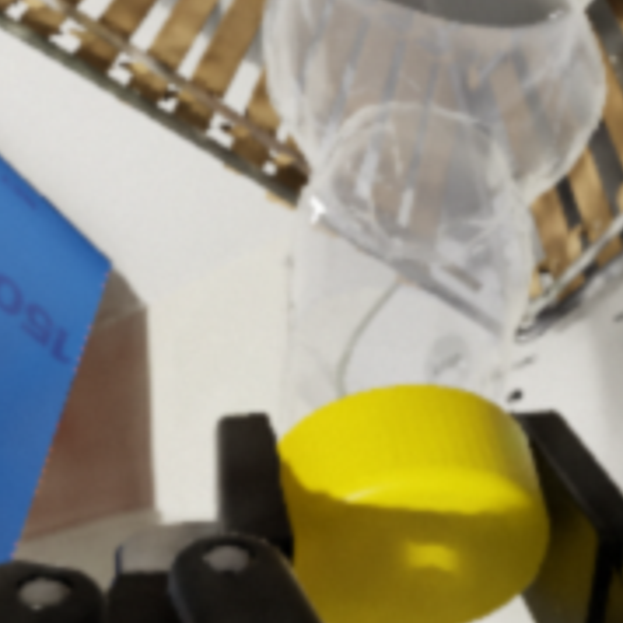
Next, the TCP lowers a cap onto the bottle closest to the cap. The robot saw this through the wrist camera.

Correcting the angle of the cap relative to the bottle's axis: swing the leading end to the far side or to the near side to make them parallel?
Far side

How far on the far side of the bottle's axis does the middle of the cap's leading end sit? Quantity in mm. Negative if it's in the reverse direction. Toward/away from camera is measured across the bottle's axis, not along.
-0.6

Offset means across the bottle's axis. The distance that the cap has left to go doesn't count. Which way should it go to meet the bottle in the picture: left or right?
Left

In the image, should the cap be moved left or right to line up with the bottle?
Left

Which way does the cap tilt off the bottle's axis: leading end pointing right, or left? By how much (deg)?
13° left

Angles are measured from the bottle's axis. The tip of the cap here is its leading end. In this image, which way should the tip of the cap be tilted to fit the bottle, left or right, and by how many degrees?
Right, 13 degrees

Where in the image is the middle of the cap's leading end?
[397, 473]

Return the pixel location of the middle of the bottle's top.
[380, 425]

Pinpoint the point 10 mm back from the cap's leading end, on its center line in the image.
[408, 535]

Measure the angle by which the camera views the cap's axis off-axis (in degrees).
51

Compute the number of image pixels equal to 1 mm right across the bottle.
7.4

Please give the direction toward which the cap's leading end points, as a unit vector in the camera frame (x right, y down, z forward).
[0.01, -0.66, 0.75]

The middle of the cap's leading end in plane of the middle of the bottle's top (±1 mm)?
No

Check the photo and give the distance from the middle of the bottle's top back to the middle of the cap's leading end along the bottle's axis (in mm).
9.1
